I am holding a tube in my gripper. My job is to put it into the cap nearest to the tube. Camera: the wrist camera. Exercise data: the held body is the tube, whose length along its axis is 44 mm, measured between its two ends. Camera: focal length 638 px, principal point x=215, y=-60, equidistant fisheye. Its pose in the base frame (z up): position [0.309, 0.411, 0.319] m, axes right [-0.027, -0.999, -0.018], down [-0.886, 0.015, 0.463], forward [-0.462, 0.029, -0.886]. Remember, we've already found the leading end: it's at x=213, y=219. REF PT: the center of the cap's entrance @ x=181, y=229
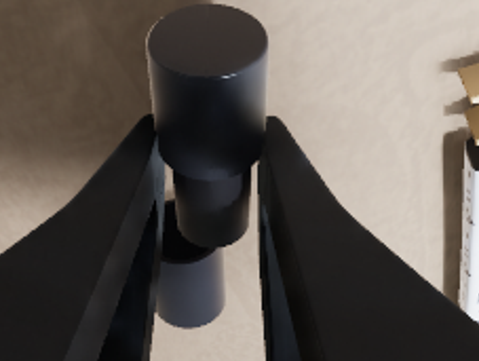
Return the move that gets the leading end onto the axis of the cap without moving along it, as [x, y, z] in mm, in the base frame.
[0.0, 7.1, -6.2]
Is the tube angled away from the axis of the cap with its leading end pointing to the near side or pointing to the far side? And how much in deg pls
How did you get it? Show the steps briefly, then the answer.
If it were straight, the tube would be seen about 38° from end-on
It's seen about 36° from end-on
Its back end leans 38 - 36 = 2° to the near side, so its leading end points to the far side
Answer: far side, 2°
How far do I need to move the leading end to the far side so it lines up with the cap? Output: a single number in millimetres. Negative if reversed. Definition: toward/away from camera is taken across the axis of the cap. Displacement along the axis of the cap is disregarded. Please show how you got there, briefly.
Leading end at x=213, y=219, cap at x=181, y=229
Gap along the axis ≈ 11.9 mm
Pushed straight in, it lands at x=215, y=253
Its miss has a component of 26.9 px to the near side
Scale that way ≈ 3.88 px/mm
Offset = 26.9 / 3.88 = 6.9 mm
Answer: 6.9
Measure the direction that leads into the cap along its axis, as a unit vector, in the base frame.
[-1.00, 0.00, 0.00]
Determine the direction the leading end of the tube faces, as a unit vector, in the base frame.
[-1.00, 0.01, -0.02]
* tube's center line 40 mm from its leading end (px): x=208, y=55
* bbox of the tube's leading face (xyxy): [176, 191, 249, 248]
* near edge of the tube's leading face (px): x=216, y=248
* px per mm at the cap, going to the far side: 3.8
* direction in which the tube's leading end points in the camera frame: [0.02, 0.87, 0.48]
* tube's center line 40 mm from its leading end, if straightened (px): x=205, y=51
